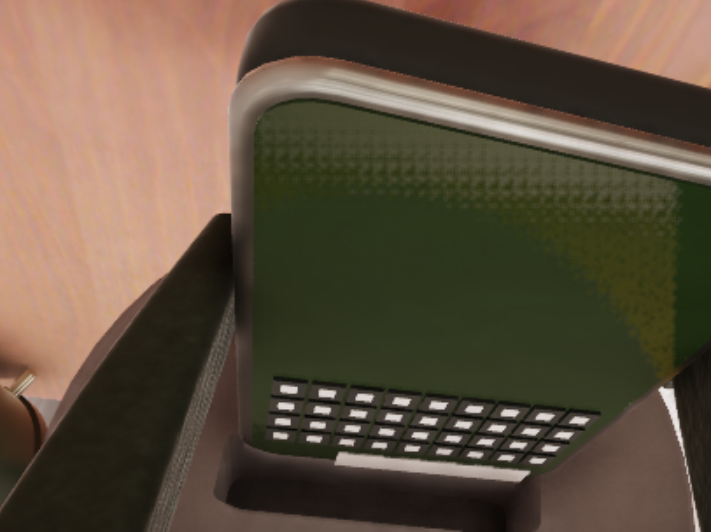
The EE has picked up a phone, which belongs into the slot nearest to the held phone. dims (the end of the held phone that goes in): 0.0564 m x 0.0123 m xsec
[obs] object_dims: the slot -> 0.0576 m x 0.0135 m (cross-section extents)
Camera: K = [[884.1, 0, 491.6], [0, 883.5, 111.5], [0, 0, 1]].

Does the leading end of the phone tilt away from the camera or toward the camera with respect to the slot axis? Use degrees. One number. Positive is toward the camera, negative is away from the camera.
-0.8
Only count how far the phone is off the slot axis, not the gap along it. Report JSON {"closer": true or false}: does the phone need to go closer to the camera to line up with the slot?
{"closer": true}
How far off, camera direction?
6.5 mm too far from the camera.
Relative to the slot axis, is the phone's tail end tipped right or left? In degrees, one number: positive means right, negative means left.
+1.1
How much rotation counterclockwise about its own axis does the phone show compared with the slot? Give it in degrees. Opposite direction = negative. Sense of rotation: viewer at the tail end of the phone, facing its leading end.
+1.1
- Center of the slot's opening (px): (384, 482)
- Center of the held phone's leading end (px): (403, 439)
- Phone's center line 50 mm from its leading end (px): (455, 328)
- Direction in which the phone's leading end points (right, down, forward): [-0.22, 0.59, 0.78]
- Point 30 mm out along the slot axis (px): (405, 426)
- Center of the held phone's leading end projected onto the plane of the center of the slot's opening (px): (399, 448)
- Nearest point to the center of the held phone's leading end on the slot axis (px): (387, 474)
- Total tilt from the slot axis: 1.4°
